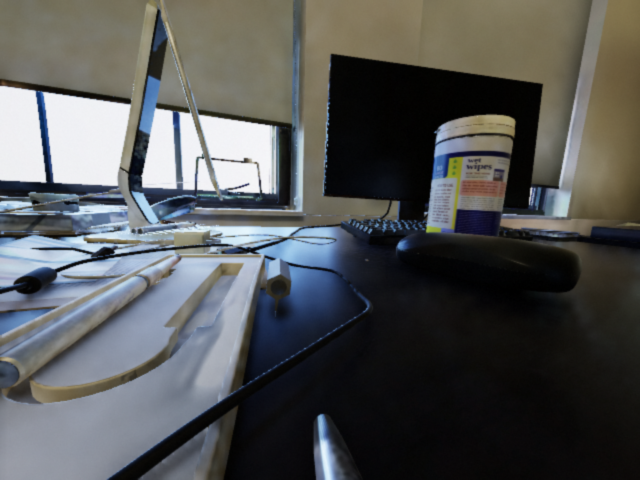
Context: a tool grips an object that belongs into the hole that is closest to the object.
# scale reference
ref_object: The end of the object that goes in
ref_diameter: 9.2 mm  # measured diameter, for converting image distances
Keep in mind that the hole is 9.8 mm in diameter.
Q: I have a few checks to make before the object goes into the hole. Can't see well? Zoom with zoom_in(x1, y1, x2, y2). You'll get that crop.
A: zoom_in(180, 140, 520, 480)
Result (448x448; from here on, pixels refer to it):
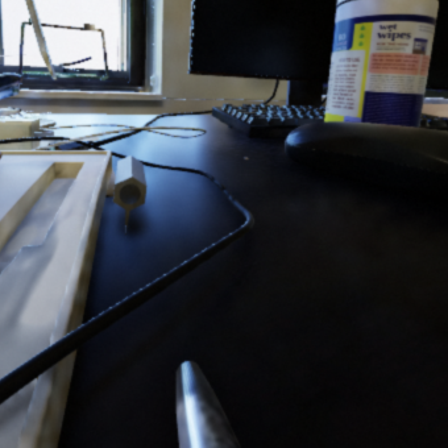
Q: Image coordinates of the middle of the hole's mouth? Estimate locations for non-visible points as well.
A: (130, 194)
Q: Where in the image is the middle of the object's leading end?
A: (187, 371)
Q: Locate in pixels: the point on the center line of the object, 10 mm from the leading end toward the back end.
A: (204, 434)
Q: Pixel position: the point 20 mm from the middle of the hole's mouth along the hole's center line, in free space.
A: (130, 211)
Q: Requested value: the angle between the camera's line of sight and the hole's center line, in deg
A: 20.0°
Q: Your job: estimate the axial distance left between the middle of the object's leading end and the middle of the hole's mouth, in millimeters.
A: 95 mm
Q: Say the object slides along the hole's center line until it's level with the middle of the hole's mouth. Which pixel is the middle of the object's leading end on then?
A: (149, 187)
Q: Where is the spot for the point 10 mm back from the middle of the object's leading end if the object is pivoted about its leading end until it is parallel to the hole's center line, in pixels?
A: (201, 438)
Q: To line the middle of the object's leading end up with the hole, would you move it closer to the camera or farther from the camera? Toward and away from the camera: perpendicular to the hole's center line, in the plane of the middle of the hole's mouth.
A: Farther
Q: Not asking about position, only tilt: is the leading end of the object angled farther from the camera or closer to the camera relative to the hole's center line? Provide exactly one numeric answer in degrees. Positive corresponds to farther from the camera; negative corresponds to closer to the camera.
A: 2.3
